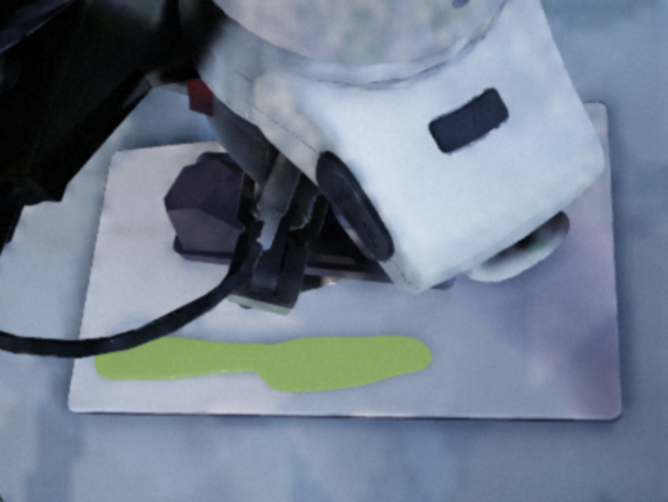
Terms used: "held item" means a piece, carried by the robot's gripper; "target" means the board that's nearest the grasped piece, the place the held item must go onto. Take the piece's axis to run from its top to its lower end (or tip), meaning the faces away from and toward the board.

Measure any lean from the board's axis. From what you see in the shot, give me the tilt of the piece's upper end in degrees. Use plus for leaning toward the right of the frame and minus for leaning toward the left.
-2°
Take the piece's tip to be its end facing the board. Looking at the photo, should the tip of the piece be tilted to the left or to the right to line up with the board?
To the left.
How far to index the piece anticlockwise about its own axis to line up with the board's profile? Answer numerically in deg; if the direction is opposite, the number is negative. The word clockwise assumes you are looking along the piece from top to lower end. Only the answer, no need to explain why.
9
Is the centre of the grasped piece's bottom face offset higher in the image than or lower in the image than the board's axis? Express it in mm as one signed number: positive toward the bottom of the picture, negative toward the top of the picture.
-12.3
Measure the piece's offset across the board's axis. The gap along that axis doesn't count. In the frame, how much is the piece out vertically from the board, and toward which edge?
12.3 mm, toward the top edge
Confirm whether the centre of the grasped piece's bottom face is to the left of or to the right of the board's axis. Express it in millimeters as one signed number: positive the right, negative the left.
4.8
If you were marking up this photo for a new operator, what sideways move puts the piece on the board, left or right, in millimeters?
Left, 4.8 mm
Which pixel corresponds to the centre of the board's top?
[322, 260]
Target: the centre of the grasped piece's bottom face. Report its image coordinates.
[319, 219]
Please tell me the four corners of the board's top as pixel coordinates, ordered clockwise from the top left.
[111, 148], [608, 94], [622, 418], [63, 411]
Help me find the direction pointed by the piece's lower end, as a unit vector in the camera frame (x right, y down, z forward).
[0.37, 0.35, 0.86]
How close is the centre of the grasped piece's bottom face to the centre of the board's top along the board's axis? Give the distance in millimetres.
20.3 mm
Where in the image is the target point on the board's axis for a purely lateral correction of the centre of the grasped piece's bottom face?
[310, 243]
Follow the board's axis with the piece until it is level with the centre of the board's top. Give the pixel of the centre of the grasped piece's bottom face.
[331, 236]
